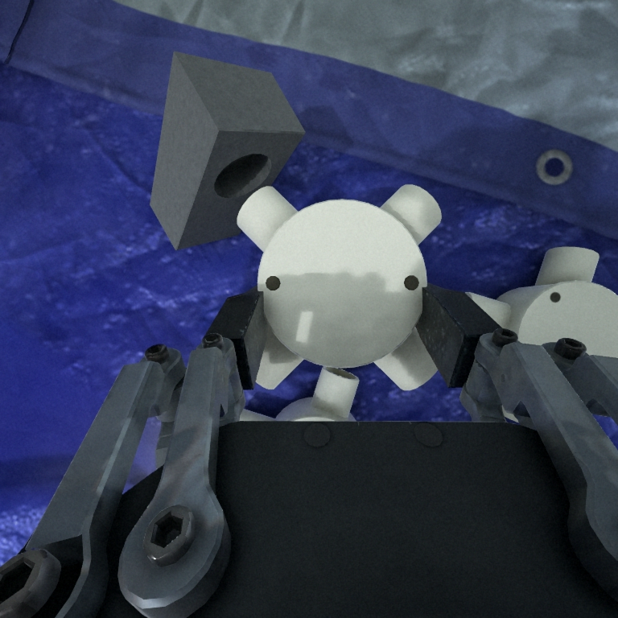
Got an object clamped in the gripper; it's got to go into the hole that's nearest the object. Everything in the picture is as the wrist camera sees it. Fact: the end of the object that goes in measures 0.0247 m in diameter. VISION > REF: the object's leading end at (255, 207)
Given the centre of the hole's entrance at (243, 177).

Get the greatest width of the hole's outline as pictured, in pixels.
63
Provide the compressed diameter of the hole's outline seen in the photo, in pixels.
34
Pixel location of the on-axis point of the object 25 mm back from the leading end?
(292, 244)
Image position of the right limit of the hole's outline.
(271, 161)
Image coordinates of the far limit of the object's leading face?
(261, 216)
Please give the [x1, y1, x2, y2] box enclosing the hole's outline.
[214, 153, 271, 197]
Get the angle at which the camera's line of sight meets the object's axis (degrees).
67
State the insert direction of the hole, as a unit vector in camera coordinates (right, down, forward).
[-0.49, -0.87, 0.01]
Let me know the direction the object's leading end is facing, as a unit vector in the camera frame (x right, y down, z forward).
[-0.71, -0.71, 0.03]
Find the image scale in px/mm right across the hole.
2.1
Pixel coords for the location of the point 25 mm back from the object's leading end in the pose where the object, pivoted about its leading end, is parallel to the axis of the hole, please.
(281, 252)
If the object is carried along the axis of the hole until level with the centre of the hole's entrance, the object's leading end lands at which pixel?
(240, 180)
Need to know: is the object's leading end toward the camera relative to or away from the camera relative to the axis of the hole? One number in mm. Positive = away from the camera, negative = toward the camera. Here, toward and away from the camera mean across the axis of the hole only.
0.4
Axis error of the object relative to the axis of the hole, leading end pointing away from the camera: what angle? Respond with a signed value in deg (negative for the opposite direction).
1
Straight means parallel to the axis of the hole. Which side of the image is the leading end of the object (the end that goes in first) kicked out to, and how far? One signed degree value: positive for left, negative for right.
15°
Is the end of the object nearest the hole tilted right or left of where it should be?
left
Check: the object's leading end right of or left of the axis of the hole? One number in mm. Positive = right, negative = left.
-2.0
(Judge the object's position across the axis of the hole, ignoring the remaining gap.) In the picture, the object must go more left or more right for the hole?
More right
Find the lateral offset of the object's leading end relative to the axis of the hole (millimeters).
2.0
